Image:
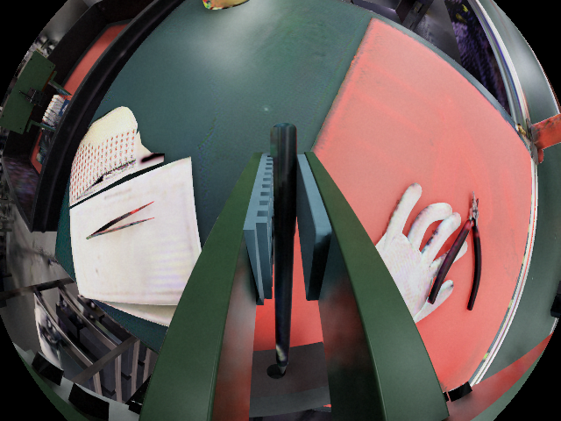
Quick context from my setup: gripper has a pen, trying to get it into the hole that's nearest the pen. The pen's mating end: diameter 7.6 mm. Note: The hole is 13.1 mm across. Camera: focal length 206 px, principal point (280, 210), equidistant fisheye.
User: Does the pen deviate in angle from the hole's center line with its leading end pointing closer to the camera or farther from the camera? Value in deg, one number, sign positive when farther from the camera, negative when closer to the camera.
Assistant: 1

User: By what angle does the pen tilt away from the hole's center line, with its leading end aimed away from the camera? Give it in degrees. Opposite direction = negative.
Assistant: 1

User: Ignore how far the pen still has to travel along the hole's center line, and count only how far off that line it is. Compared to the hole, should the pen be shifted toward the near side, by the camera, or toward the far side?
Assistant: Toward the far side, 2.8 mm.

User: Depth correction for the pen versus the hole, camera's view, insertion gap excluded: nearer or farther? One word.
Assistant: farther

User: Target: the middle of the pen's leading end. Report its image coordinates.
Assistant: (282, 372)

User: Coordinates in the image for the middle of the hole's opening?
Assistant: (276, 371)

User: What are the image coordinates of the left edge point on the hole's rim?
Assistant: (266, 371)

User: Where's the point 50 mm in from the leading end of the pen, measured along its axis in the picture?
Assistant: (282, 325)

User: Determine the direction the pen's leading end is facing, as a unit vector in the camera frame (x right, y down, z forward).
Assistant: [0.00, 0.97, 0.26]

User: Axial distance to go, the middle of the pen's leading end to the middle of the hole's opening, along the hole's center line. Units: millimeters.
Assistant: 2.7 mm

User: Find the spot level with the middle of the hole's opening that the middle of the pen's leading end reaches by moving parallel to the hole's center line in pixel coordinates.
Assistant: (282, 374)
